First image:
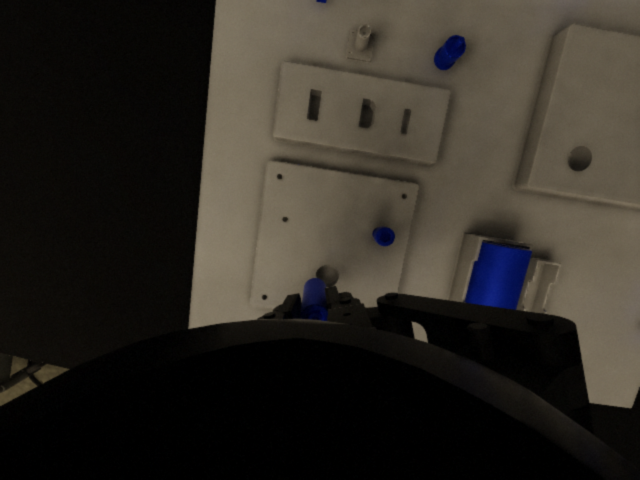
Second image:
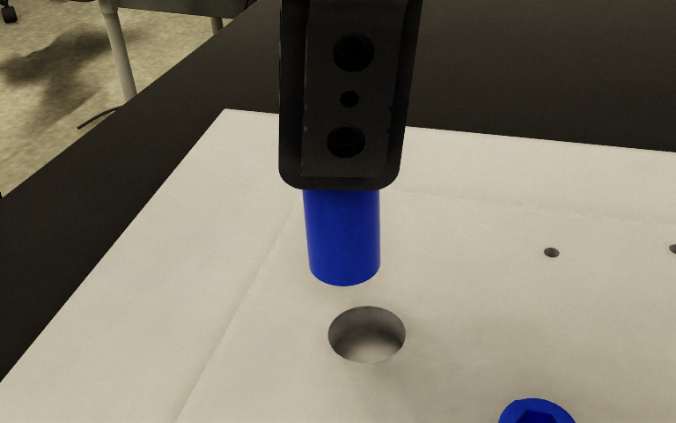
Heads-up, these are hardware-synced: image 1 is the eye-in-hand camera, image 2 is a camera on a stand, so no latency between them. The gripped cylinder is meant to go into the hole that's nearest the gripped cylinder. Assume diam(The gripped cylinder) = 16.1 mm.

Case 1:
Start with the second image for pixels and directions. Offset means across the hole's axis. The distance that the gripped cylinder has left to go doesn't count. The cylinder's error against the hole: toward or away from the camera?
Away
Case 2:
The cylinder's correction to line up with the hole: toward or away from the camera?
Toward
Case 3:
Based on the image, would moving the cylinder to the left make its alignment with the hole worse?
Yes
